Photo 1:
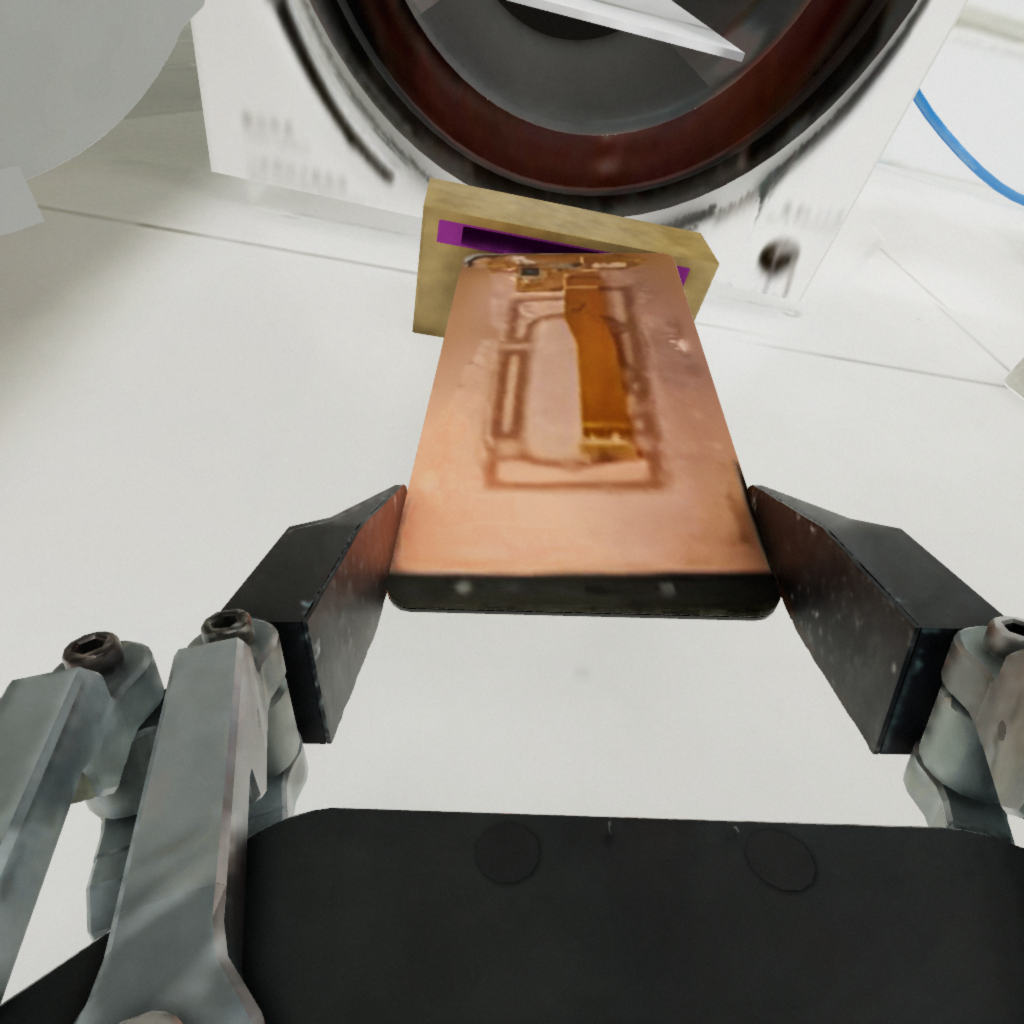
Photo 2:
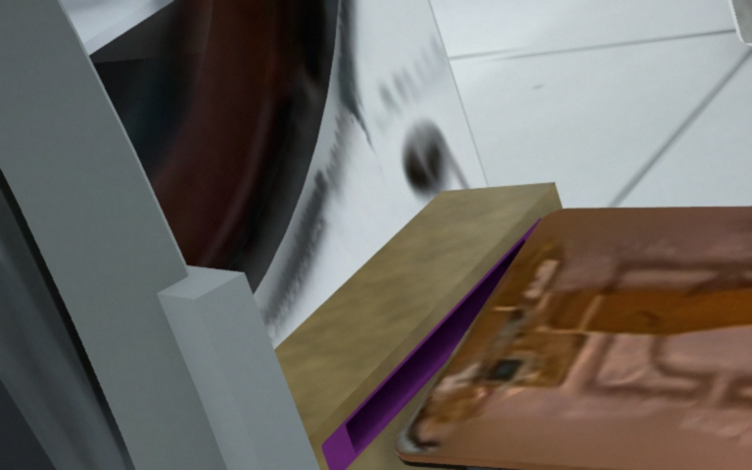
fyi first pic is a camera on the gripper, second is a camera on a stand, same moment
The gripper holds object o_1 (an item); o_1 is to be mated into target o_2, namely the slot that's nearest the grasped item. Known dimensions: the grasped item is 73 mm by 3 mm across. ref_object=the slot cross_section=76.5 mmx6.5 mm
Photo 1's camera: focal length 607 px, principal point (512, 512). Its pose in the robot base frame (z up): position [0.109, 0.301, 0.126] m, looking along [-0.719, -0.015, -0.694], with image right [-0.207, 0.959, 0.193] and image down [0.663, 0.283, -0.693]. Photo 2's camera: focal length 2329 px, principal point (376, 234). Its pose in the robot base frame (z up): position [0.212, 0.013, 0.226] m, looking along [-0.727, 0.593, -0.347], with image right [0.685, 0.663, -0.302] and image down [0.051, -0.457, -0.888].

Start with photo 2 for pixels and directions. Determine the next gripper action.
Tilt the item's tail end 3 deg up in the image and 2 deg away from the camera, pivoting on its leading end. Twist it 12 deg clockwise, as seen from its tail end. Shift the item 1.8 mm down in the image and 2.0 mm away from the camera. Then push it straight in.
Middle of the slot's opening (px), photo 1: (566, 255)
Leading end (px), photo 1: (567, 257)
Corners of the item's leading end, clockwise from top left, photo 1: (469, 253), (666, 252), (664, 261), (470, 261)
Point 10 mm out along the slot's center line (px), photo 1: (568, 267)
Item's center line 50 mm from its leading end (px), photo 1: (569, 329)
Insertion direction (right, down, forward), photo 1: [-0.02, -0.71, 0.70]
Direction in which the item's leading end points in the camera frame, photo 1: [0.05, -0.72, 0.69]
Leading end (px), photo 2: (472, 330)
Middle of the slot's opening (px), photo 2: (444, 340)
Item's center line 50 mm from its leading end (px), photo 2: (694, 336)
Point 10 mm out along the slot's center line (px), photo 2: (487, 338)
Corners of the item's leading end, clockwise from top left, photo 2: (543, 214), (548, 225), (395, 456), (389, 445)
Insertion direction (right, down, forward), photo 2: [-0.82, 0.05, 0.57]
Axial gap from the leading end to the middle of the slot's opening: 7.9 mm
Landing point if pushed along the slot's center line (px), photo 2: (439, 331)
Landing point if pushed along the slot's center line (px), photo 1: (565, 248)
